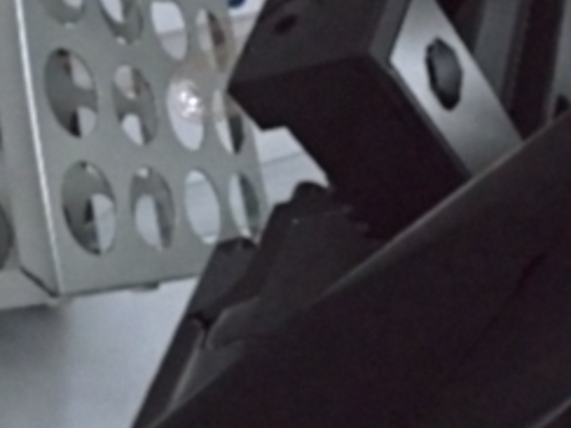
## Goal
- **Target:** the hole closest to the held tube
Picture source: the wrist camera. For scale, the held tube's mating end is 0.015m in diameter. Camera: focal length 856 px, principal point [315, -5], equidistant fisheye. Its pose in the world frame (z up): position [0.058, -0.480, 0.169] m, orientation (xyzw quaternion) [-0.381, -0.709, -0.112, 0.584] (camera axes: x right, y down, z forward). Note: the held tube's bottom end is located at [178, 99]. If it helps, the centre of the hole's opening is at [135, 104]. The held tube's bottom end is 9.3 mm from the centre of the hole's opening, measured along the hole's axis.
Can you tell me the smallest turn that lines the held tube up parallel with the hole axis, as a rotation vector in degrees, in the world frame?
[-10, -4, 0]

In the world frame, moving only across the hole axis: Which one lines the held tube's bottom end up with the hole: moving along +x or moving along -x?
+x

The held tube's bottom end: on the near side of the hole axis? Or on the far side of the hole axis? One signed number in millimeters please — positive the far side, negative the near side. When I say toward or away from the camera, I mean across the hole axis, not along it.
2.8

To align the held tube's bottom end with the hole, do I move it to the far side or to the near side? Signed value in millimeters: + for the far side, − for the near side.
-2.8

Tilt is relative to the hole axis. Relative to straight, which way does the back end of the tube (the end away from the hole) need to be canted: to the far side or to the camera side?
Far side

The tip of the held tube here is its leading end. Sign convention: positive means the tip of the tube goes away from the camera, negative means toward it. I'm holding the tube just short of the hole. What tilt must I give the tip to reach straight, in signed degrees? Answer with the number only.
-10

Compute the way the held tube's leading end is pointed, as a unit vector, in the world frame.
[-0.07, 0.18, -0.98]
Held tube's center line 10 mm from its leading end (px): [212, 86]
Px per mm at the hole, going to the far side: 2.3
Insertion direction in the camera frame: [-0.91, 0.29, 0.29]
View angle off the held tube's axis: 52°
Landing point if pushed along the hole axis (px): [143, 109]
